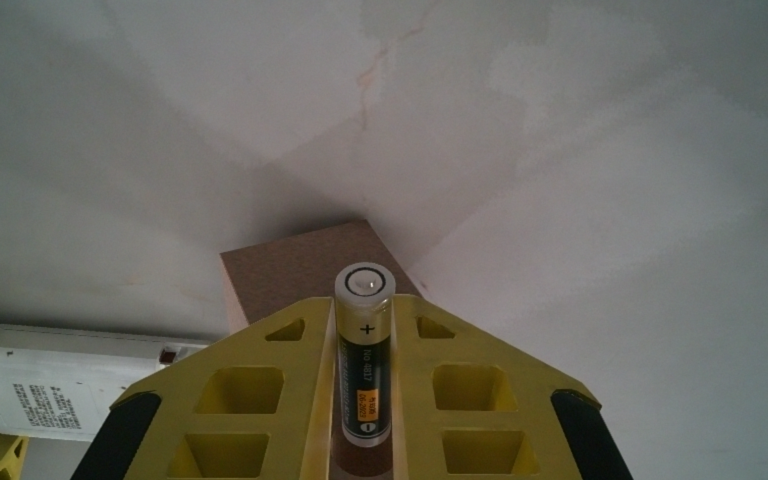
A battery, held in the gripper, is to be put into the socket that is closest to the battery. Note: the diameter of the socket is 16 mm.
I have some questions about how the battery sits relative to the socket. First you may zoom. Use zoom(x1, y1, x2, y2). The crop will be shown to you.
zoom(210, 200, 490, 480)
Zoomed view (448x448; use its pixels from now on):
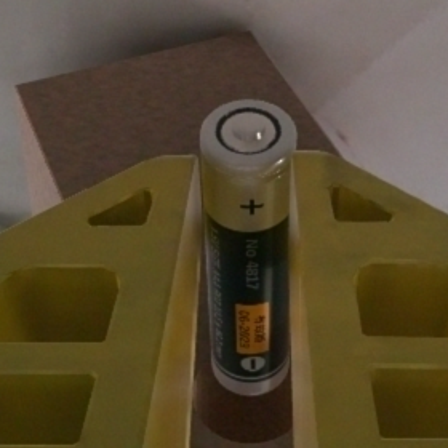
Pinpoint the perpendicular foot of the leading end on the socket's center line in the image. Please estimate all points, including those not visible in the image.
[251, 351]
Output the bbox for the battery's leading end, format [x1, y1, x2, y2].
[212, 331, 289, 398]
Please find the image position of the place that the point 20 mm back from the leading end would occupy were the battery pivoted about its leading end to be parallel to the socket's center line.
[254, 260]
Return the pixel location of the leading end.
[250, 364]
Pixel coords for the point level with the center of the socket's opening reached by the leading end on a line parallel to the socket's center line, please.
[249, 404]
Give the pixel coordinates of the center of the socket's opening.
[250, 392]
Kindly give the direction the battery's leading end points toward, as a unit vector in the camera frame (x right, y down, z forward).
[-0.01, 0.75, 0.66]
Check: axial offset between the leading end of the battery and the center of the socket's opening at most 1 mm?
no
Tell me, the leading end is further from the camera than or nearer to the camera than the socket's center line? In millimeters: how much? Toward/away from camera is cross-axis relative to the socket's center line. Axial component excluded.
2.0 mm nearer
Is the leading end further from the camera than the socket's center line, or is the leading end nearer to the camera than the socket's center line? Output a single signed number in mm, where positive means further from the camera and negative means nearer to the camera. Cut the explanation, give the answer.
-2.0
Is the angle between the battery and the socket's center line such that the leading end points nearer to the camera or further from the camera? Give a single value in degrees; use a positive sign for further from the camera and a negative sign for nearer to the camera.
4
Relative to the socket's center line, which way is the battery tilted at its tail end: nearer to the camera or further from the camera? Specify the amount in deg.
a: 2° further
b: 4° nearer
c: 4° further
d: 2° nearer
b
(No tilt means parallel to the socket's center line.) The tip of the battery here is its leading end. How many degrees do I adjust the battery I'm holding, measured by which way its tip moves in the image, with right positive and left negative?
-2°
